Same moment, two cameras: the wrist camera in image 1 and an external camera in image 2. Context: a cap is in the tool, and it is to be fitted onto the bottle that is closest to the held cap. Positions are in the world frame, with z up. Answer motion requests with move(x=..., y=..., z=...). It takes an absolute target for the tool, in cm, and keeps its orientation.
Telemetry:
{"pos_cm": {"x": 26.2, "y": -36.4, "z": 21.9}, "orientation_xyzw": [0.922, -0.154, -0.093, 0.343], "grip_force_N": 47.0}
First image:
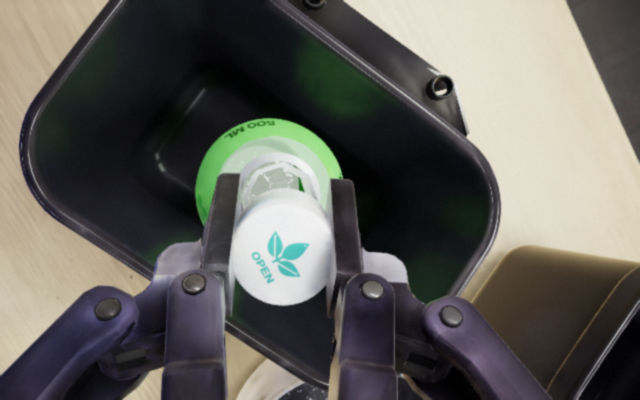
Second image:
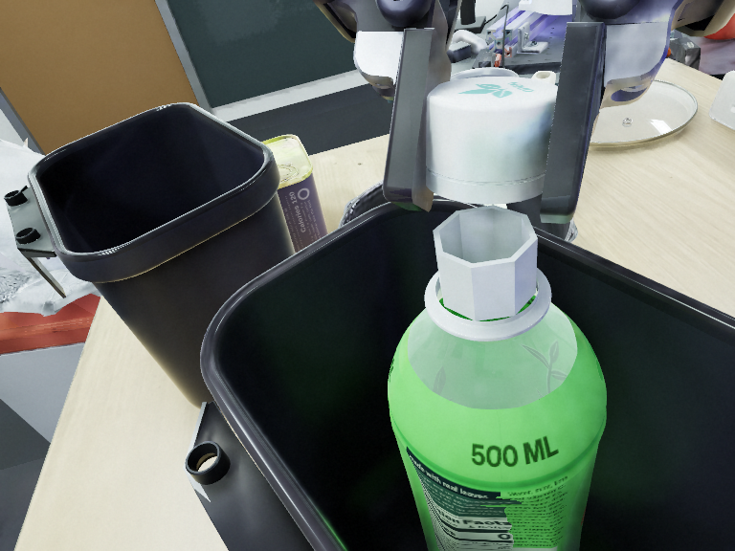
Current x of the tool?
26.2
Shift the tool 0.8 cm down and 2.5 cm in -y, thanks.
move(x=26.2, y=-38.9, z=21.1)
